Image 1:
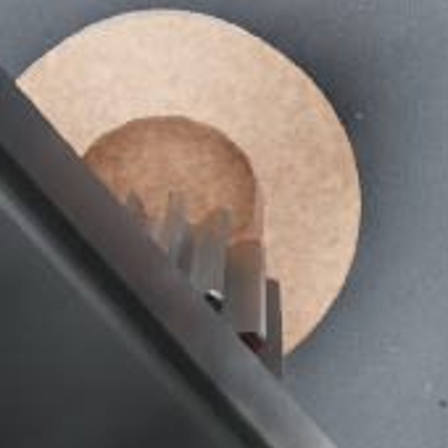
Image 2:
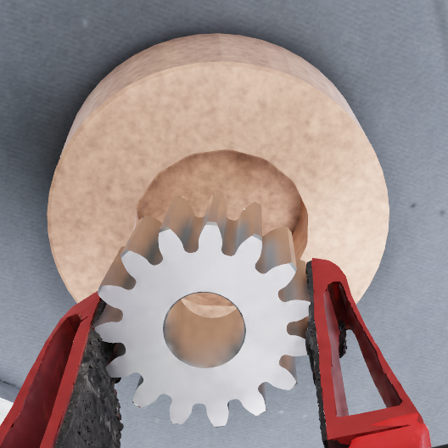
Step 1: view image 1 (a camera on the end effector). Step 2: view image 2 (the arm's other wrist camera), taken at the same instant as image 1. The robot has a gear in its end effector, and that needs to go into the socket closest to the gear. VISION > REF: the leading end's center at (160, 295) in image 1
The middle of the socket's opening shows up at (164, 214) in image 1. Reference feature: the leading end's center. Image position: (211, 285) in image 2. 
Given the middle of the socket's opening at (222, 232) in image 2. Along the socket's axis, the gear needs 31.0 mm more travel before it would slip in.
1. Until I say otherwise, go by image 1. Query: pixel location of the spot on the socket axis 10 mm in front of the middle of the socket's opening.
(164, 230)

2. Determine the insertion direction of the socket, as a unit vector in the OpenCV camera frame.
[-0.02, -0.15, 0.99]

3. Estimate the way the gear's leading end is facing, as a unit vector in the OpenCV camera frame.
[0.12, -0.29, 0.95]

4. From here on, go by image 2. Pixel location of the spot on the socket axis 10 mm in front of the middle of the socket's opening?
(223, 250)

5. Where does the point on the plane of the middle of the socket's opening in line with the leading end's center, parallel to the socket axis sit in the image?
(208, 223)

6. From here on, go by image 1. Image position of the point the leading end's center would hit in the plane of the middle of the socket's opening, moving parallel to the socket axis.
(159, 233)

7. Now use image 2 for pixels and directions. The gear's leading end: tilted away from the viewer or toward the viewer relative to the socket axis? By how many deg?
away, 11°

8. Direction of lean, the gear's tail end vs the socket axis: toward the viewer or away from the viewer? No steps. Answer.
toward

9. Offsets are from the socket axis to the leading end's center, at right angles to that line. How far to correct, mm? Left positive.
-3.2 mm

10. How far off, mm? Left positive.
3.2 mm

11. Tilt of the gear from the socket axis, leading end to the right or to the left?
right

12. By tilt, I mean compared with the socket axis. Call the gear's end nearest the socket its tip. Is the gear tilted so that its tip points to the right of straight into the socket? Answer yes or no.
yes

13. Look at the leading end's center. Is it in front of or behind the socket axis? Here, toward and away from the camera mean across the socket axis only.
in front

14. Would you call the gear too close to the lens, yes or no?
Yes
